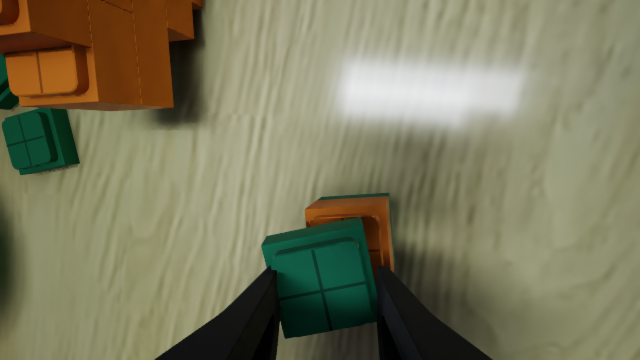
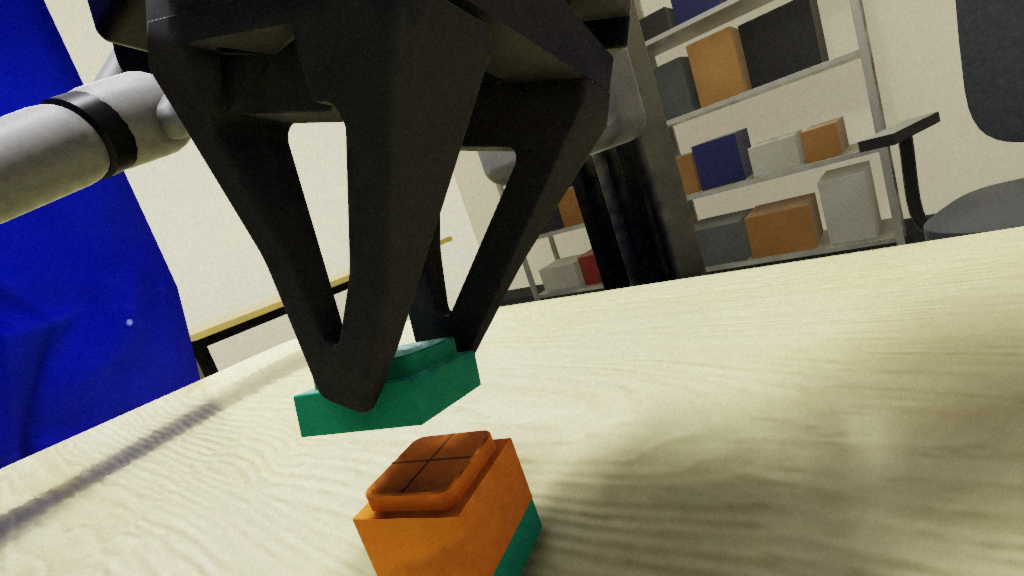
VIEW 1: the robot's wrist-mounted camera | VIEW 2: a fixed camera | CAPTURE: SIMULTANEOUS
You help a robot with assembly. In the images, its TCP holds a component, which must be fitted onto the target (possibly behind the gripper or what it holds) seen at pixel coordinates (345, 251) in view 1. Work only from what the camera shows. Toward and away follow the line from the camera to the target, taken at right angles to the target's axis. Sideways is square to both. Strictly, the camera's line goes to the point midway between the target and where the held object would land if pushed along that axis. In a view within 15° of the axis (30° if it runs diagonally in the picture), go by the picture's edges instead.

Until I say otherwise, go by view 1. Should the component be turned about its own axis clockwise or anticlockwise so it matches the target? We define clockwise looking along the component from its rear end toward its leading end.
clockwise
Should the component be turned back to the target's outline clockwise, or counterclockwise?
clockwise
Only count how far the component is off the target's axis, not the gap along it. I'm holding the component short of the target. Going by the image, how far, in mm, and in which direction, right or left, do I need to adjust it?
3.3 mm, right
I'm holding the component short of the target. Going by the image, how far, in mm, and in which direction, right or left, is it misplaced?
3.3 mm, left
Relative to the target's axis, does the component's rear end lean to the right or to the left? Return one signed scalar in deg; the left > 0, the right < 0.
-11.1
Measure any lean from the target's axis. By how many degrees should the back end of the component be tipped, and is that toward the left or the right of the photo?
11.1°, toward the left.
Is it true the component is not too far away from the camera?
No
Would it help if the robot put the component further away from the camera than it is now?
No
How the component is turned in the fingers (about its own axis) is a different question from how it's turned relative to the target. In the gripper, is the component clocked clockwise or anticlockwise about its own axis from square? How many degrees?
anticlockwise, 12.4°
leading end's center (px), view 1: (323, 271)
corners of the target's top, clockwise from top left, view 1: (307, 218), (378, 214), (384, 285), (314, 285)
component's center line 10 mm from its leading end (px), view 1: (322, 284)
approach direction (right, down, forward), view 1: [0.23, -0.13, 0.96]
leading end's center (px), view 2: (398, 408)
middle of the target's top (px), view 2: (429, 460)
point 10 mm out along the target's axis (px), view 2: (416, 426)
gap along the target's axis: 17.5 mm
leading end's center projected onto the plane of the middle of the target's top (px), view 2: (423, 470)
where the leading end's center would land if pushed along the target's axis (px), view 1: (333, 254)
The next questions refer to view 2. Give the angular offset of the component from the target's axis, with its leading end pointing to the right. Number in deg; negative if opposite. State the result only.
-9.8
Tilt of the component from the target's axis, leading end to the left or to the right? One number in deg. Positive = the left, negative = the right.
9.8
